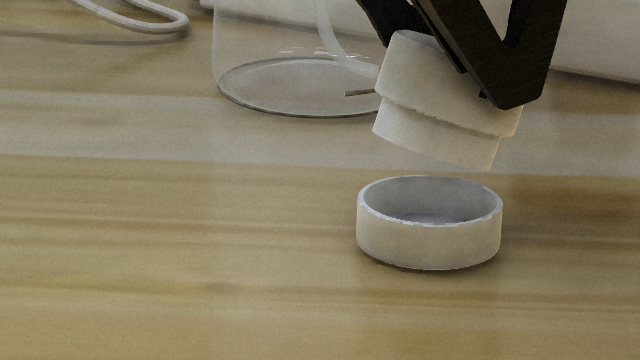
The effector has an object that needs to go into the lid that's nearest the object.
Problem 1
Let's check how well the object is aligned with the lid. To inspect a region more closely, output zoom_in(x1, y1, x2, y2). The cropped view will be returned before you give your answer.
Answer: zoom_in(290, 10, 570, 290)
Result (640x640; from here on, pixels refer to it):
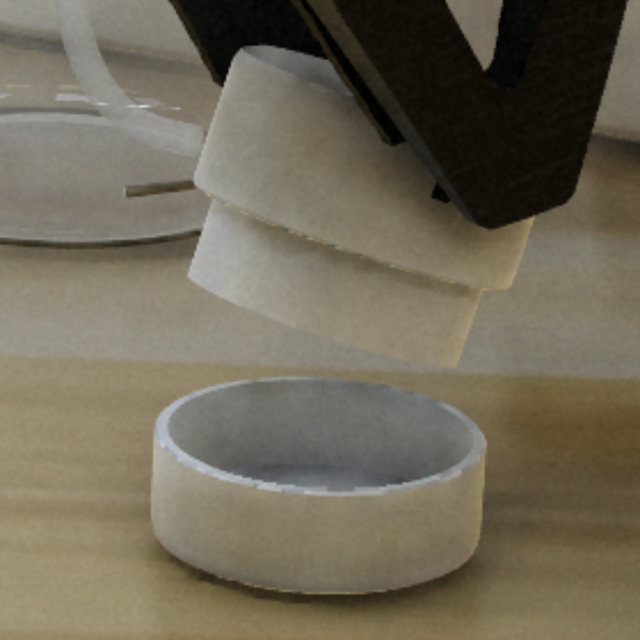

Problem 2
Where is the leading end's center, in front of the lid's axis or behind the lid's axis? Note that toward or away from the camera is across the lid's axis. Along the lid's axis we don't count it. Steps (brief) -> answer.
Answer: Leading end at (322, 319), lid at (320, 432)
Gap along the axis ≈ 10.1 mm
Pushed straight in, it lands at (317, 412)
Its miss has a component of 20.1 px away from the viewer
Scale that way ≈ 3.43 px/mm
Offset = 20.1 / 3.43 = 5.9 mm
So: Behind

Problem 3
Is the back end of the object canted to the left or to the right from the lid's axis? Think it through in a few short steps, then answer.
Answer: Leading end at (322, 319)
10 mm back along its center line: (353, 226)
If it were straight, that would be at (327, 225)
The difference has a component of 26.5 px to the right
At about 9.9 px/mm, that's 26.5 / 9.9 = 2.7 mm
Its back end leans asin(2.7 / 10) = 16° that way, so its leading end points to the left
So: Right

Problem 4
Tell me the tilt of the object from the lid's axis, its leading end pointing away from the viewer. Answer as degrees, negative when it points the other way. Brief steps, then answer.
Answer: If it were straight, the object would be seen about 71° from end-on
It's seen about 83° from end-on
Its back end leans 83 - 71 = 12° away from the viewer, so its leading end points toward the viewer
So: -12

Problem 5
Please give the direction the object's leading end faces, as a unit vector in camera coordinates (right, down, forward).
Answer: [-0.31, 0.94, 0.14]
